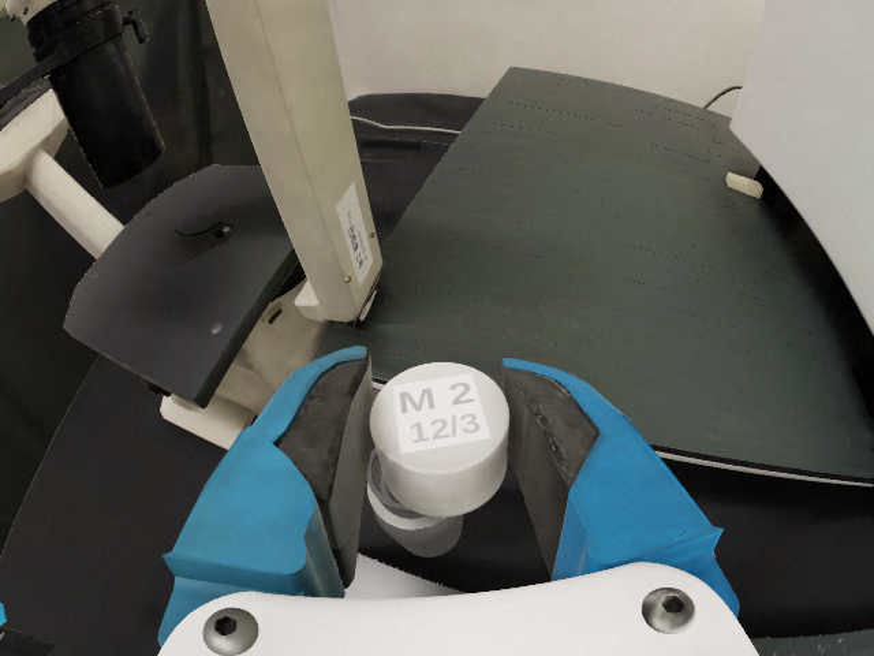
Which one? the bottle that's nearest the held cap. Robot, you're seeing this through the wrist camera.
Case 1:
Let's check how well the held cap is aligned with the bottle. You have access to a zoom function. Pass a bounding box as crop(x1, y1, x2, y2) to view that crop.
crop(290, 350, 540, 600)
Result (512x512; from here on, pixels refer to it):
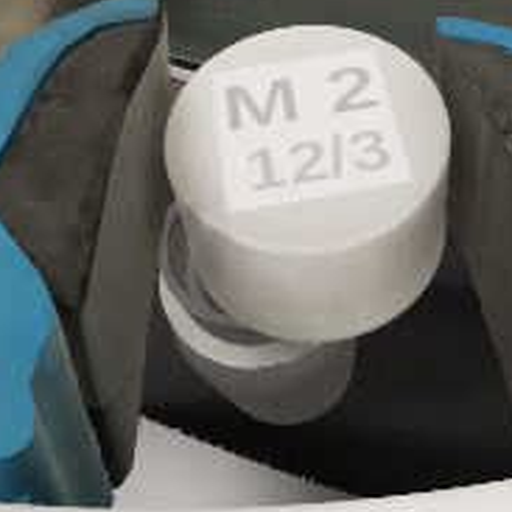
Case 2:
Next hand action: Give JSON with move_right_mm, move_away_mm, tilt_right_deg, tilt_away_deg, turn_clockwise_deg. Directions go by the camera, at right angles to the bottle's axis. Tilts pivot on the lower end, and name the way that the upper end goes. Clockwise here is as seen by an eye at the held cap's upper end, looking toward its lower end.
{"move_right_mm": -14.4, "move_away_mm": 11.5, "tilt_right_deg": -1, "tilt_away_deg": -13, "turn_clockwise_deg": 0}
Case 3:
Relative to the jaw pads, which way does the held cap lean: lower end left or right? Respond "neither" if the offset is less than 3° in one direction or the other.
neither
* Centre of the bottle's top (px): (239, 244)
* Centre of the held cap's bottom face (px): (316, 225)
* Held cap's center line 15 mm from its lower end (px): (311, 174)
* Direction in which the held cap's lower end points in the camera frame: [0.07, 0.76, 0.65]
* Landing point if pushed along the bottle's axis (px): (321, 279)
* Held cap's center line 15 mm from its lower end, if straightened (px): (314, 193)
